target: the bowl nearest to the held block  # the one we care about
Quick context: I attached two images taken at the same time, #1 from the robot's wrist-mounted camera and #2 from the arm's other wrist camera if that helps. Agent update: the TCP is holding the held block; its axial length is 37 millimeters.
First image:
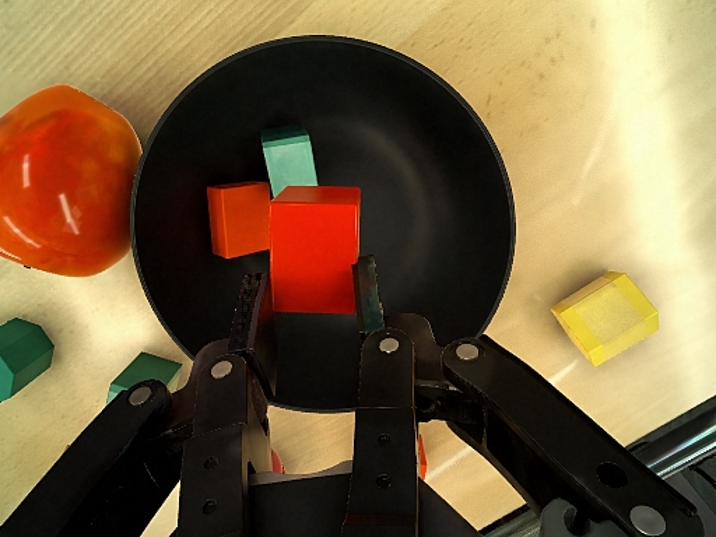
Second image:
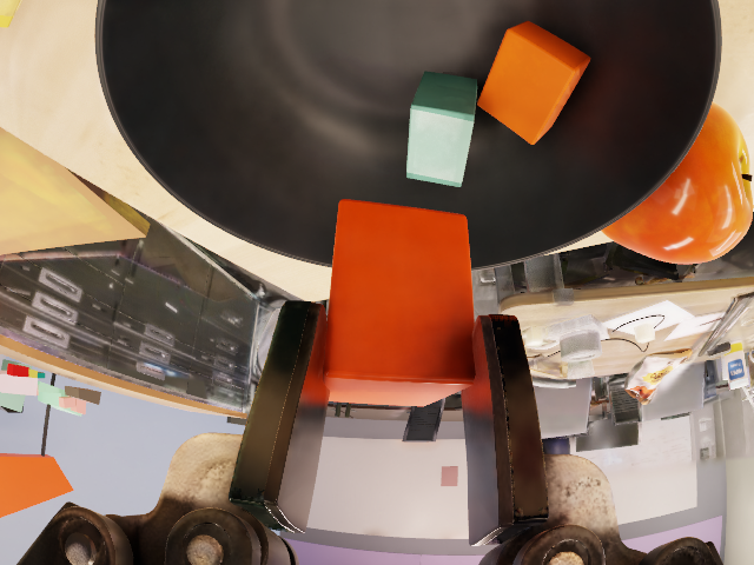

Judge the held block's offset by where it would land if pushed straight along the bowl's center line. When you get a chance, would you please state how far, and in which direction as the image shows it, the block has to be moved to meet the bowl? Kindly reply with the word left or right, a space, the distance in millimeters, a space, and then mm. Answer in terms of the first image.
left 3.2 mm
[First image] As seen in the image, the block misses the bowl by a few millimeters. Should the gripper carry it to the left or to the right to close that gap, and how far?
To the left, 3.2 mm
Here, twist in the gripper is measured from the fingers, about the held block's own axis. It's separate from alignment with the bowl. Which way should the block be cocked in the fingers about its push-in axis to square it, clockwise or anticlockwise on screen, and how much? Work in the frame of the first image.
anticlockwise, 10°
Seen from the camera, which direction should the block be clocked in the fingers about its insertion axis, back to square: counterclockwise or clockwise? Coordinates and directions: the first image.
counterclockwise
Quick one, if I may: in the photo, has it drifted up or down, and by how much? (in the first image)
Up, 11.8 mm
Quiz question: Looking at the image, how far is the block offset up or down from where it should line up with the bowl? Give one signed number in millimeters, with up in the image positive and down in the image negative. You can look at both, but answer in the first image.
+11.8 mm
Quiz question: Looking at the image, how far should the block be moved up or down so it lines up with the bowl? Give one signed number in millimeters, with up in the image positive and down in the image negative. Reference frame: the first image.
-11.8 mm
